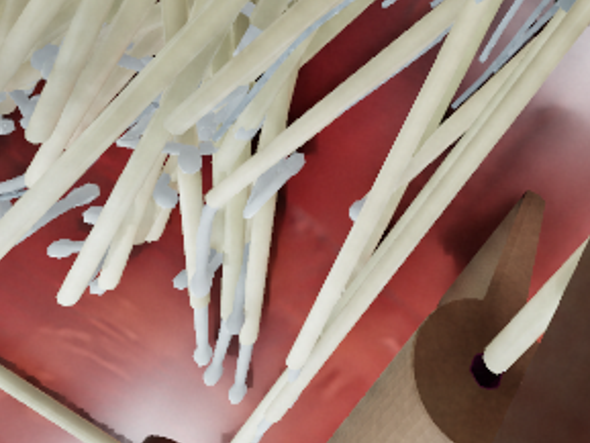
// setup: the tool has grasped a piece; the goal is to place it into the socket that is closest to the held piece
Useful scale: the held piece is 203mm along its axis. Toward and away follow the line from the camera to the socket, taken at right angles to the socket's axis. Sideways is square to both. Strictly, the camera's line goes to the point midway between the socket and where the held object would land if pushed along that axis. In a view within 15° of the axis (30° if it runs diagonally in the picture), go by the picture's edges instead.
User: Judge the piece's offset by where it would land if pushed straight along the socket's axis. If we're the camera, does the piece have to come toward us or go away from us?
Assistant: away from us
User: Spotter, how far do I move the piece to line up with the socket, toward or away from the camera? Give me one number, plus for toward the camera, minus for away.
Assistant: -2.8 mm
